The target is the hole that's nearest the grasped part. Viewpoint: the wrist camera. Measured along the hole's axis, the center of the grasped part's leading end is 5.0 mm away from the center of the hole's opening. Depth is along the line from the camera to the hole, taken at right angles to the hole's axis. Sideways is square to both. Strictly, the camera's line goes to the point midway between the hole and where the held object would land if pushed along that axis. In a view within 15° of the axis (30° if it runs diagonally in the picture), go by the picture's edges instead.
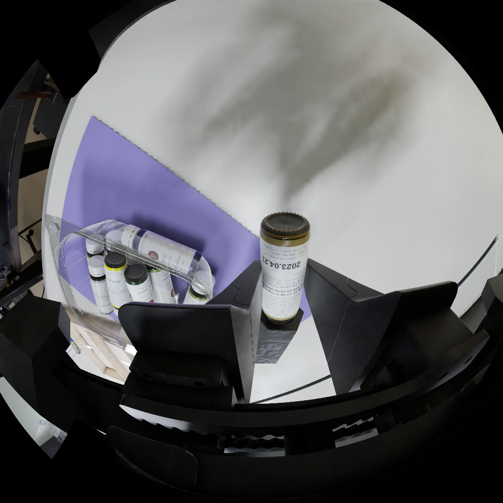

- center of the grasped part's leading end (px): (279, 315)
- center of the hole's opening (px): (278, 310)
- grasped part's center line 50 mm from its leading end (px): (283, 256)
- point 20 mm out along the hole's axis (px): (287, 290)
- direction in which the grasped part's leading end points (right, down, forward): [0.05, 0.81, 0.58]
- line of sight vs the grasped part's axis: 36 deg
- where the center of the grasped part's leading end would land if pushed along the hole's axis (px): (277, 319)

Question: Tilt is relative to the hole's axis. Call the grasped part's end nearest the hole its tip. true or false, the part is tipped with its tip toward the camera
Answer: false

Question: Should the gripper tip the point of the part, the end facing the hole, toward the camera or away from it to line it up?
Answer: Toward the camera

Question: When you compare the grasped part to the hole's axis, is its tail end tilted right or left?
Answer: left

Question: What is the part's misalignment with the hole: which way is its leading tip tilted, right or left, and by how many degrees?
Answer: Right, 12 degrees

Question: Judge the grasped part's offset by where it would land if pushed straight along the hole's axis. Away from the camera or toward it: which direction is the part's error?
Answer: Toward the camera.

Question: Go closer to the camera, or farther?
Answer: Farther.
